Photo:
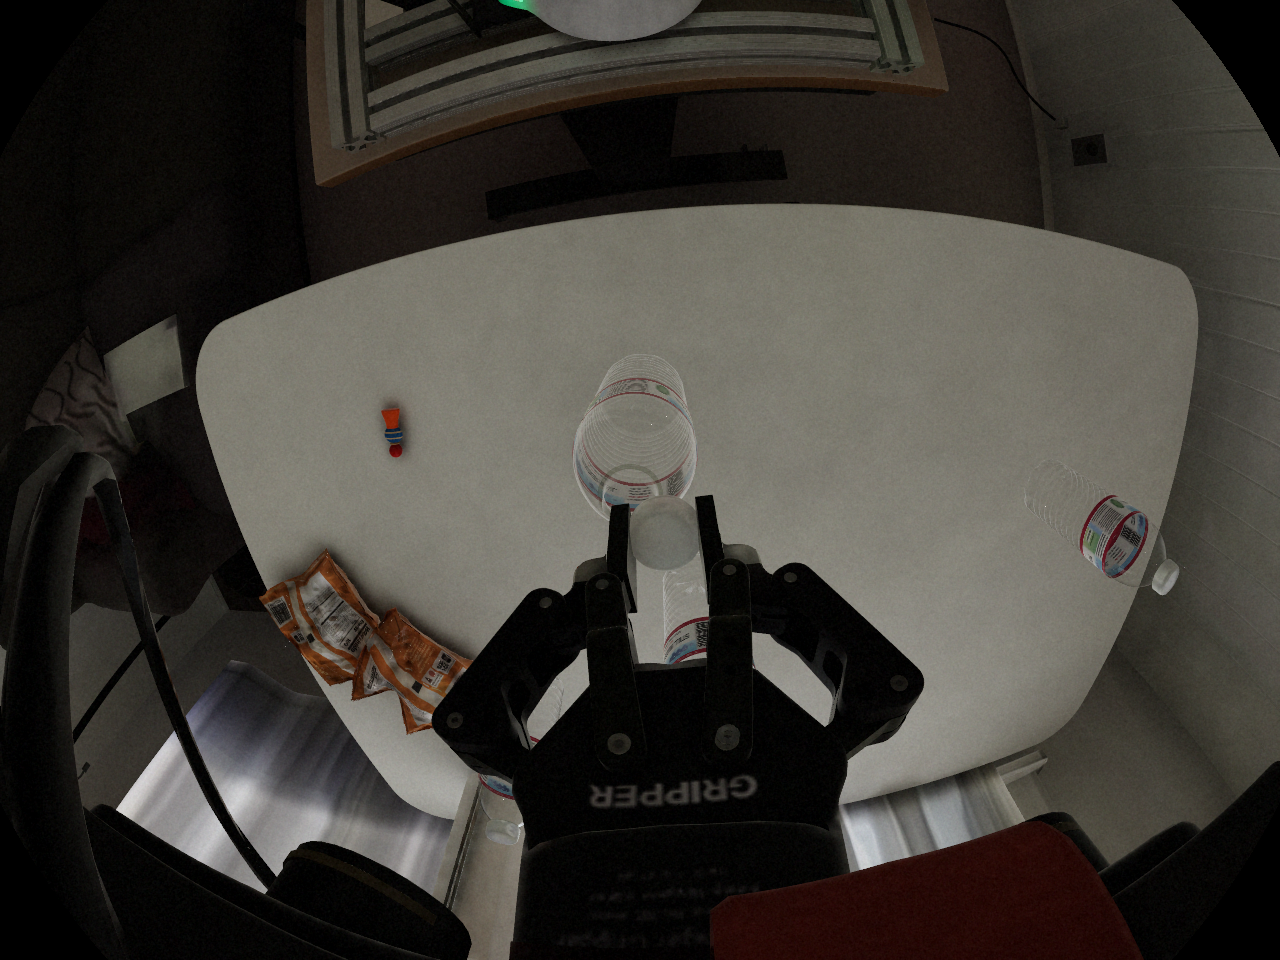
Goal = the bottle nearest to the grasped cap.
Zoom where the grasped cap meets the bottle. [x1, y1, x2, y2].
[560, 420, 750, 610]
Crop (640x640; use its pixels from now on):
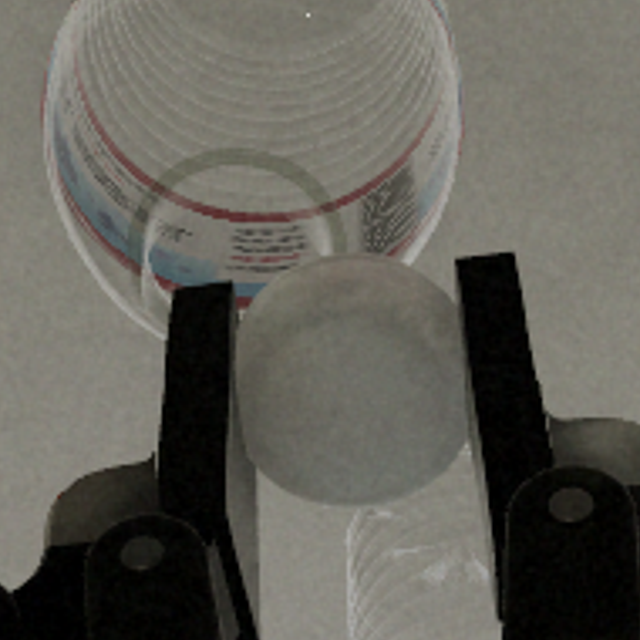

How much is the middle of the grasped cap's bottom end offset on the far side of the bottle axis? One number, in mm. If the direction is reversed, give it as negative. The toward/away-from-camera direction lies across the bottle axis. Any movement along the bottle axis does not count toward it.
5.9

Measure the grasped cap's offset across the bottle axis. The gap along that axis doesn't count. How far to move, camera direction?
5.9 mm toward the camera.
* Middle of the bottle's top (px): x=234, y=288
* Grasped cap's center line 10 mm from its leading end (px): x=353, y=400
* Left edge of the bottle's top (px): x=140, y=288
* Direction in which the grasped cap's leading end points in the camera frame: [0.03, -0.29, 0.96]
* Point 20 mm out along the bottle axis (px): x=228, y=368
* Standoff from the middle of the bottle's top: 8.2 mm
